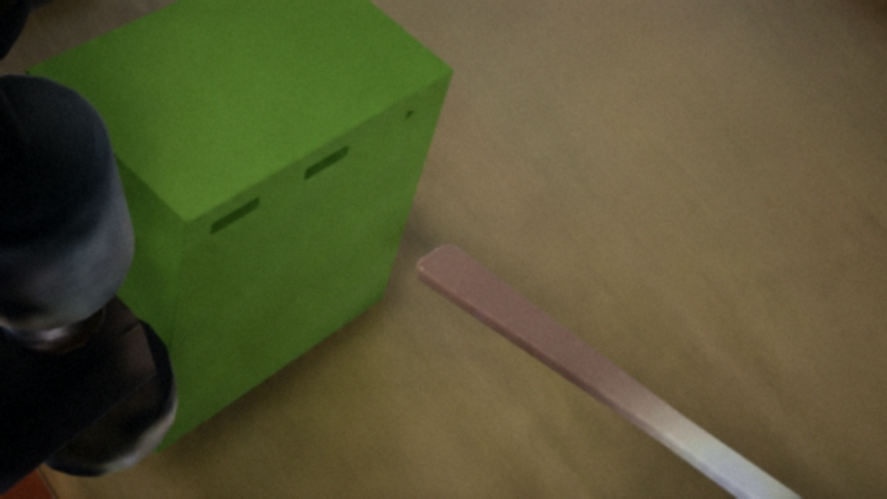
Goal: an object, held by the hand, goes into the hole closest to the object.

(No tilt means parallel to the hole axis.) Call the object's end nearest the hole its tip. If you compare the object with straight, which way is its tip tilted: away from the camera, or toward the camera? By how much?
Away from the camera, 5 degrees
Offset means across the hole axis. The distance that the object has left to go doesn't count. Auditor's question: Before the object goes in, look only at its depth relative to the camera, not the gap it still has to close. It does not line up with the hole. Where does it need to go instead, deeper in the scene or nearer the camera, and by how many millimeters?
Nearer the camera, 3.3 mm
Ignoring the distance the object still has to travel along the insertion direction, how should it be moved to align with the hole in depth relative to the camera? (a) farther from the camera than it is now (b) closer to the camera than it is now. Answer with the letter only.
b
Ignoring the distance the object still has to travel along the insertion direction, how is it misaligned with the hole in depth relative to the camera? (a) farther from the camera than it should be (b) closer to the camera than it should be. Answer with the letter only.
a
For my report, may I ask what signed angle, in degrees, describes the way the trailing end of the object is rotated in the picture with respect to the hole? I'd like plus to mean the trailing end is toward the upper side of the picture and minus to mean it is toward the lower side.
+6°
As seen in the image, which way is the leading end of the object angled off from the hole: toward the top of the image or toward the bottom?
bottom
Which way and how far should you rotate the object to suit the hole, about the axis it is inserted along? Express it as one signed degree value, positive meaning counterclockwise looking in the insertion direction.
+5°
